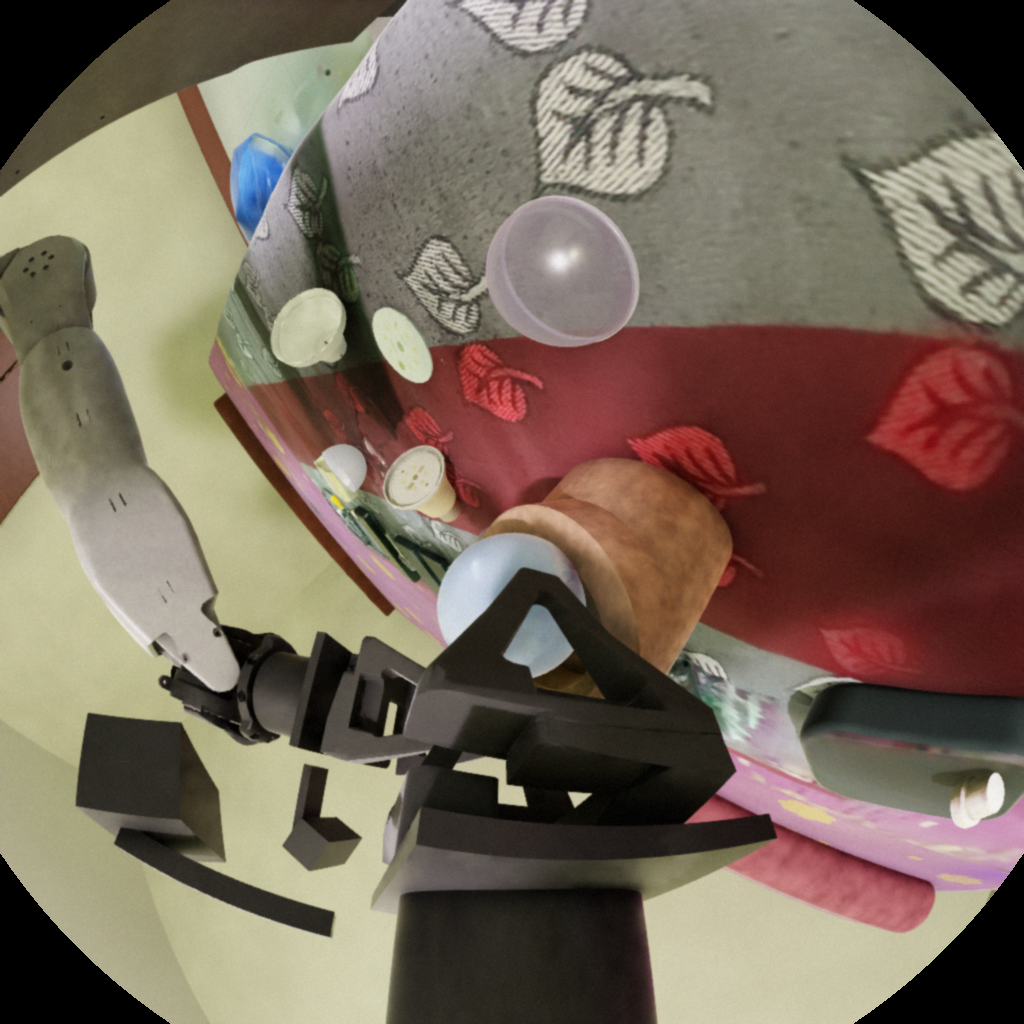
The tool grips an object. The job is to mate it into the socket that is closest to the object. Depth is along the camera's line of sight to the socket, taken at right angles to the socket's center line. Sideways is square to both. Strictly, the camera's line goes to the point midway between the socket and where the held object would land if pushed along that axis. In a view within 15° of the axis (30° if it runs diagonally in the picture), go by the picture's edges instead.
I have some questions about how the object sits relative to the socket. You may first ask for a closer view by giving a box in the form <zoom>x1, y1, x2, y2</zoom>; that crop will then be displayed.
<zoom>330, 450, 660, 780</zoom>
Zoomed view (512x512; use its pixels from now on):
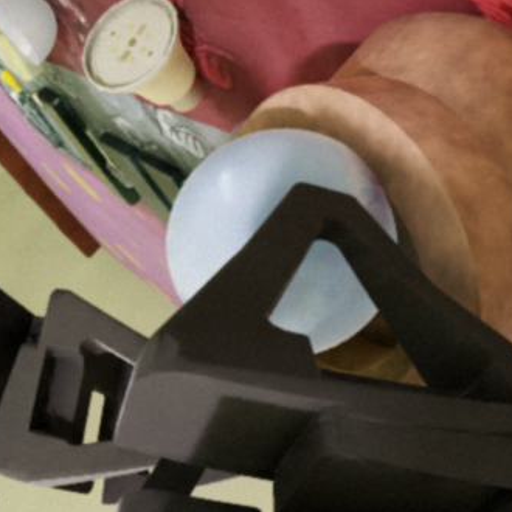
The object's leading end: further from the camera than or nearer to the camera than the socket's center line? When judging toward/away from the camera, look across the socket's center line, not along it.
Nearer
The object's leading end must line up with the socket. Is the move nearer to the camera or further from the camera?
Further
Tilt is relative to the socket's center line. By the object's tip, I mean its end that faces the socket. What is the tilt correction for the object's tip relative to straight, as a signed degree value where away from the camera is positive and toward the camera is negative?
-5.9°
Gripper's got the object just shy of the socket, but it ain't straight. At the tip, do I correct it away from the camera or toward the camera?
Toward
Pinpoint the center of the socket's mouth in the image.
(324, 274)
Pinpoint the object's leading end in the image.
(315, 232)
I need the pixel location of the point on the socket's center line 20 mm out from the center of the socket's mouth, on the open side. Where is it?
(268, 295)
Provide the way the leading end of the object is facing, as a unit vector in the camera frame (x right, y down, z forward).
[0.73, -0.08, 0.68]
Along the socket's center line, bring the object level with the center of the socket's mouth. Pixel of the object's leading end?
(328, 228)
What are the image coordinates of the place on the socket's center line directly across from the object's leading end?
(312, 279)
